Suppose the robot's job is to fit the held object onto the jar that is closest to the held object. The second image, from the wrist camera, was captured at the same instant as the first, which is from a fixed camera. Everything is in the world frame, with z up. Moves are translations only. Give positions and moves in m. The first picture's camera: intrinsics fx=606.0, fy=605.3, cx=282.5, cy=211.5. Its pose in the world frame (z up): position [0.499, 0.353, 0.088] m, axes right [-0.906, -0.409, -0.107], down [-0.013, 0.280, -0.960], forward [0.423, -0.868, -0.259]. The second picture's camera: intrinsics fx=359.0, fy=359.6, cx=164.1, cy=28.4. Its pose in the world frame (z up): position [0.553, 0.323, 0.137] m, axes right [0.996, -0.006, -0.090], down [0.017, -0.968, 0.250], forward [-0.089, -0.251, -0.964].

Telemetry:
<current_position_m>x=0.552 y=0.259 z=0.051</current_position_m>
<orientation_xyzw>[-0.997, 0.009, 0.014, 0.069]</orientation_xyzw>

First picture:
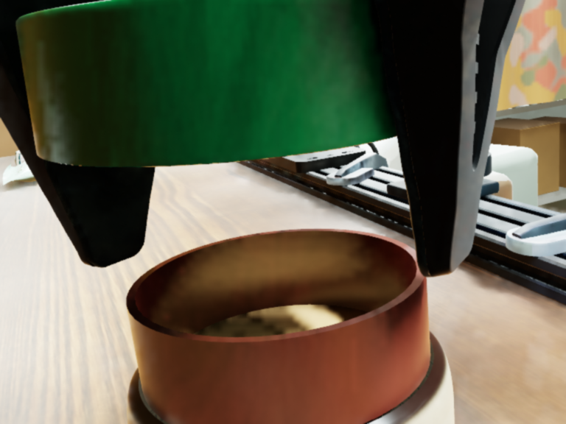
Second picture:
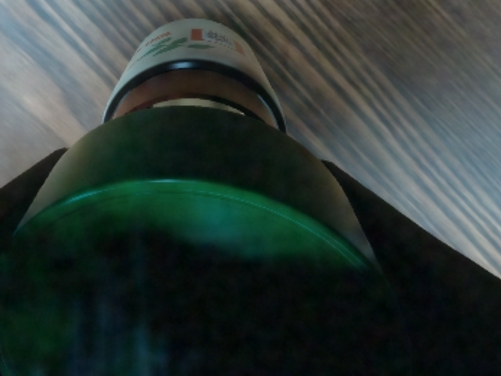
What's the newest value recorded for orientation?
[-0.997, 0.009, 0.014, 0.069]
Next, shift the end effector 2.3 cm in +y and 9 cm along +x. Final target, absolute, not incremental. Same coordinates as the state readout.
x=0.642 y=0.282 z=0.051
